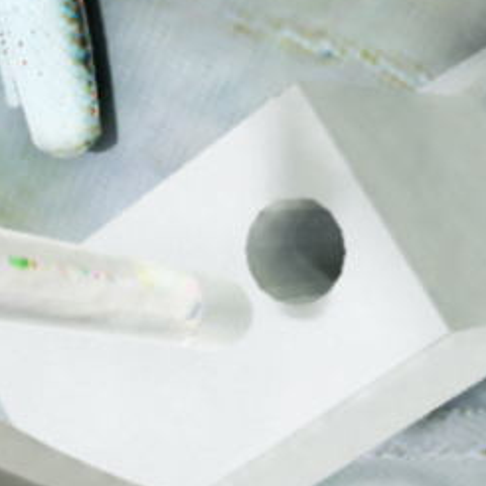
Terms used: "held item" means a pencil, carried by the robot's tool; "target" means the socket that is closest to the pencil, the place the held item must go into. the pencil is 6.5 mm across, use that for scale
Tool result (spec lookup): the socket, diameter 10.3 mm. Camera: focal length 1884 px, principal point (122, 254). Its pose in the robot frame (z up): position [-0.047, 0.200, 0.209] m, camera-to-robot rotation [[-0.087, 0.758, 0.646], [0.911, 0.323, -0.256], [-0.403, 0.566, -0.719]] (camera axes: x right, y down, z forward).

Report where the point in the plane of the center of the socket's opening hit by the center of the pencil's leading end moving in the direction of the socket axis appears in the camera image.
(307, 303)
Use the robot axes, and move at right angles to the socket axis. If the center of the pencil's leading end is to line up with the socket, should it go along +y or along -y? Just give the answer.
-y
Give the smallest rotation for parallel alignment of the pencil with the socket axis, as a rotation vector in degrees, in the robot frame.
[-2, 8, 1]
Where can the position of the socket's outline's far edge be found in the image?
(245, 257)
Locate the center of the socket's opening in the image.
(294, 250)
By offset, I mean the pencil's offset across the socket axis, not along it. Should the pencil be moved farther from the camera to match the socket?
Yes
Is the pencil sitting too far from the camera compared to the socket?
No
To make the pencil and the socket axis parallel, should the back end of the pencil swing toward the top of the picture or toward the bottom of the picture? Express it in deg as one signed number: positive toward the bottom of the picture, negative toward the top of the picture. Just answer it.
7.7
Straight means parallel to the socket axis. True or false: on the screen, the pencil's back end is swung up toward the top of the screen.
True
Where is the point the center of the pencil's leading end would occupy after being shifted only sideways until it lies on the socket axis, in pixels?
(216, 257)
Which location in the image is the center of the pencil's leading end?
(229, 315)
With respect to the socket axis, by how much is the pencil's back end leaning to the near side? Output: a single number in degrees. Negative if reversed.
2.5
